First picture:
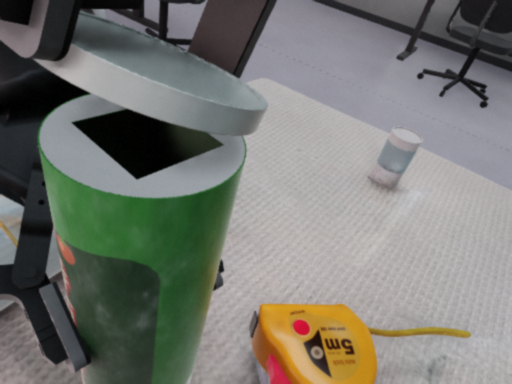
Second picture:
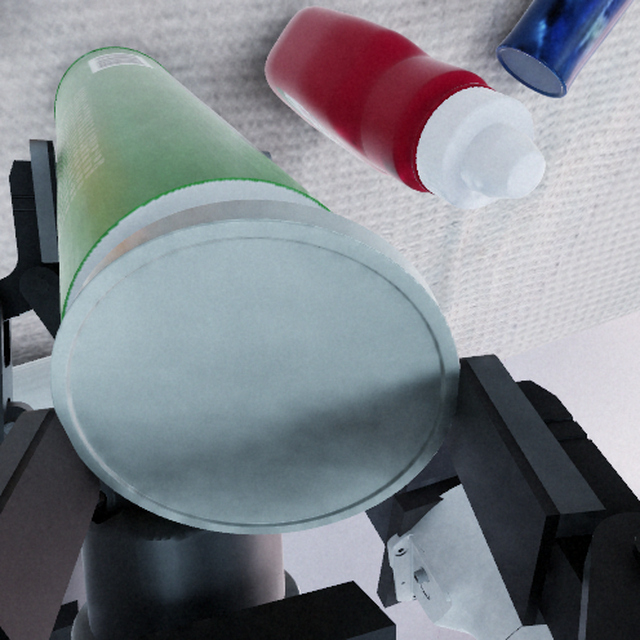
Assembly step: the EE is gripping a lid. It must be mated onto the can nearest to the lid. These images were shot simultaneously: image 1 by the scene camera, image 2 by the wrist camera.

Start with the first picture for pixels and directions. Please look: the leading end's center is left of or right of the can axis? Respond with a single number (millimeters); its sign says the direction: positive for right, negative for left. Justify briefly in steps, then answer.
Leading end at (153, 81), can at (150, 133)
Gap along the axis ≈ 18.9 mm
Pushed straight on, it lands at (151, 135)
Its miss has a component of 1.1 px right
Scale that way ≈ 3.12 px/mm
Offset = 1.1 / 3.12 = 0.4 mm
Answer: 0.4
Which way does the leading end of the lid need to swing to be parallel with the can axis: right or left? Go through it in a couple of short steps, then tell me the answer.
Leading end at (153, 81)
10 mm back along its center line: (163, 49)
If it were straight, that would be at (154, 48)
The difference has a component of 9.4 px right
At about 3.62 px/mm, that's 9.4 / 3.62 = 2.6 mm
Its rear end leans asin(2.6 / 10) = 15° that way, so its leading end points left
Answer: Right
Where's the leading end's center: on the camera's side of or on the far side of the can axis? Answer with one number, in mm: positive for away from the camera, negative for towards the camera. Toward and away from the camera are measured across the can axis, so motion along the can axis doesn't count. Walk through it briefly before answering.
The first picture: leading end at (153, 81), can at (150, 133)
The second picture: leading end at (258, 384), can at (229, 336)
Let g be the gap along the axis, d the offset away from the first picture's camera, and s the offset to the right in the first picture
s ≈ 0.4 mm
In the first picture it looks 15.4 mm out along the axis: 0.85 g + 0.53 d = 15.4
In the second picture it looks 0.9 mm across the axis (right is positive): -0.84 d - 0.55 s = 0.9
Solving: g = 18.9 mm, d = -1.3 mm
Answer: -1.3
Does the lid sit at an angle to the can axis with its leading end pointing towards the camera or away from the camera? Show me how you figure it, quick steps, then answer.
Leading end at (153, 81)
10 mm back along its center line: (163, 49)
If it were straight, that would be at (154, 48)
The difference has a component of 2.4 px away from the camera
At about 1.26 px/mm, that's 2.4 / 1.26 = 1.9 mm
Its rear end leans asin(1.9 / 10) = 11° that way, so its leading end points towards the camera
Answer: Towards
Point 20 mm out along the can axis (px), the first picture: (152, 76)
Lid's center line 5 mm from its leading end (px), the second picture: (258, 402)
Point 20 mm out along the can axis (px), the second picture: (258, 394)
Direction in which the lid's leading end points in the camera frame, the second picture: [-0.03, -0.61, 0.80]
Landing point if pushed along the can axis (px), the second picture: (231, 331)
